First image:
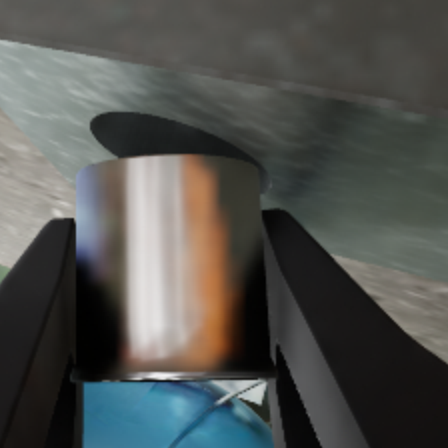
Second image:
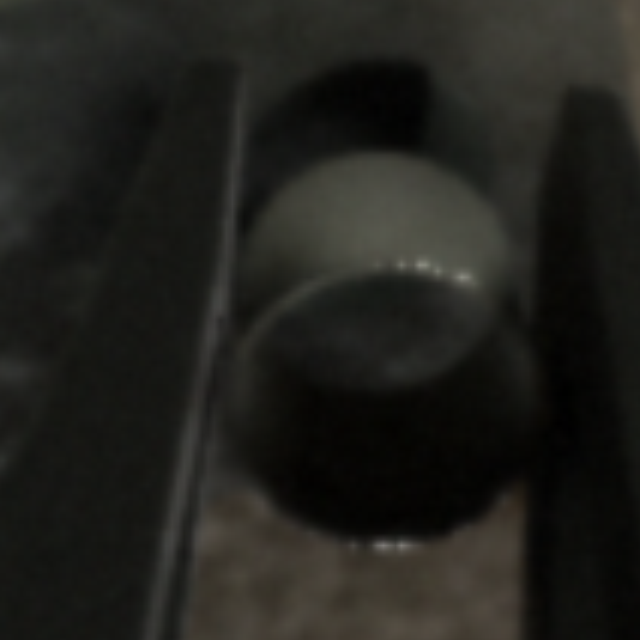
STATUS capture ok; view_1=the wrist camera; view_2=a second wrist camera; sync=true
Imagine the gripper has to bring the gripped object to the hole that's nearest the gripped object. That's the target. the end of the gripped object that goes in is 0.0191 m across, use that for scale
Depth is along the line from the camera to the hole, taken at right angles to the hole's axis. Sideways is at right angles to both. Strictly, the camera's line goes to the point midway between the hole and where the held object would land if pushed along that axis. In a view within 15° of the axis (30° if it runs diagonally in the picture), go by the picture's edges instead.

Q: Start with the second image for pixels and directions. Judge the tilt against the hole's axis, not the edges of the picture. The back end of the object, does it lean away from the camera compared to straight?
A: No
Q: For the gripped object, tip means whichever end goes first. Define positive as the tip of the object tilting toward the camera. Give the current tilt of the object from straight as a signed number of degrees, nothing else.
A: -17.6
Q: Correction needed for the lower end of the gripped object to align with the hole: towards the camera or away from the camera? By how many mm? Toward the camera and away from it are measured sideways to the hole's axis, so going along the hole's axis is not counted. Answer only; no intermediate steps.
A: 3.9 mm towards
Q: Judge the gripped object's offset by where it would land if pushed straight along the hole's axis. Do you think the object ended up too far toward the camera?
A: No
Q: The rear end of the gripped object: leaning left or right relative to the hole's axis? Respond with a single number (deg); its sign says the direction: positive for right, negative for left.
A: -12.0
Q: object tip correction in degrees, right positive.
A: -12.0
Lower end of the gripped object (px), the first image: [166, 173]
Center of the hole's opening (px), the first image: [179, 156]
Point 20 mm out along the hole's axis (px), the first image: [118, 333]
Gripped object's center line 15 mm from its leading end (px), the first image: [172, 322]
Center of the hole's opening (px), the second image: [360, 193]
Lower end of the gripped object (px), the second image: [375, 277]
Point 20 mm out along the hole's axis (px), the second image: [473, 338]
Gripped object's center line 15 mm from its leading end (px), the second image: [382, 371]
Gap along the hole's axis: 3.8 mm
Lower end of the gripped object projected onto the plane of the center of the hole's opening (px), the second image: [356, 251]
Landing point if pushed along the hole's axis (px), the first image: [178, 141]
